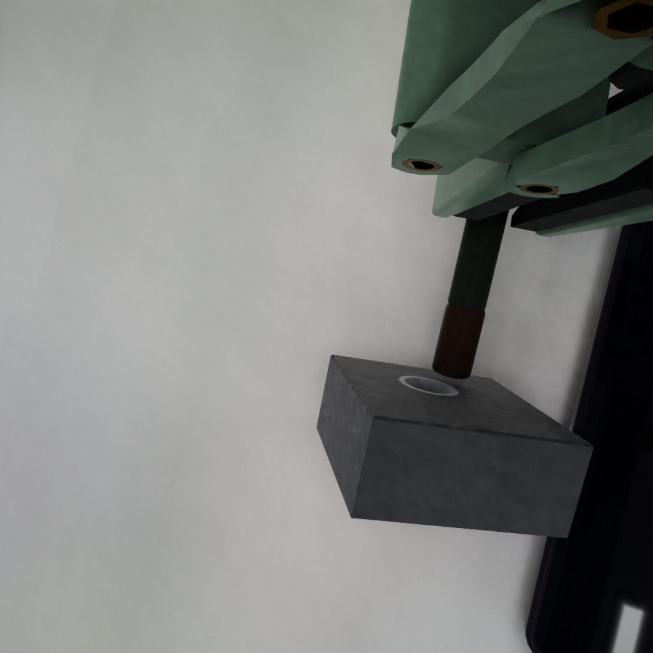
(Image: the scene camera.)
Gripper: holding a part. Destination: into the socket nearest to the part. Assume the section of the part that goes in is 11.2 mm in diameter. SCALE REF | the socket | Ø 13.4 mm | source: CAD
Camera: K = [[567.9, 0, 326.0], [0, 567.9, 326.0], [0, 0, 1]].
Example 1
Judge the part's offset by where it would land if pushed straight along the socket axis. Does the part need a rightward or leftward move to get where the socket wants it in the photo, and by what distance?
Leftward, 5 mm
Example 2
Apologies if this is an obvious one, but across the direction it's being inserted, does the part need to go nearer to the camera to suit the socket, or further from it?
nearer
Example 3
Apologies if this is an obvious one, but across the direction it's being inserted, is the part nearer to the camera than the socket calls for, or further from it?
further
